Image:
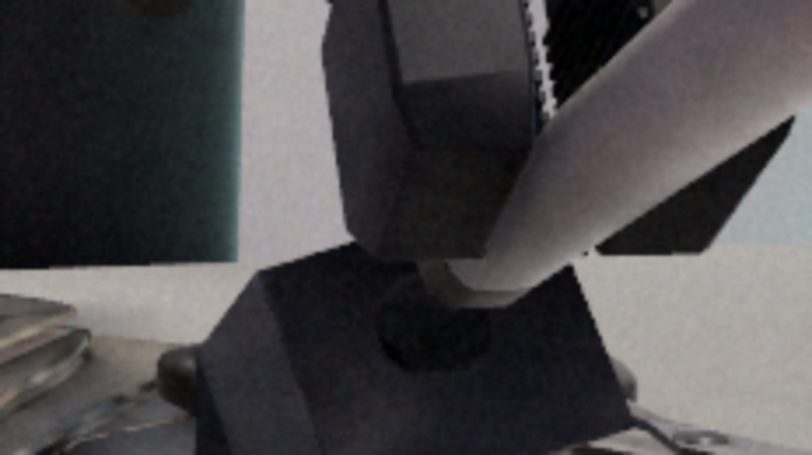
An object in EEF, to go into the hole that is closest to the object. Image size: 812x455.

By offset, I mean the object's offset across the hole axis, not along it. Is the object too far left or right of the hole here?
right
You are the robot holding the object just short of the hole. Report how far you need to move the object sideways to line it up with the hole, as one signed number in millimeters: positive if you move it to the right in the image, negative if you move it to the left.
-0.8 mm
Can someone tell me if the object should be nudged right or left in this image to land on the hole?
It should be nudged left.
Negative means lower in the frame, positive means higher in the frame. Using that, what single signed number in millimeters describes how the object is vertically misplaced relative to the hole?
+2.9 mm
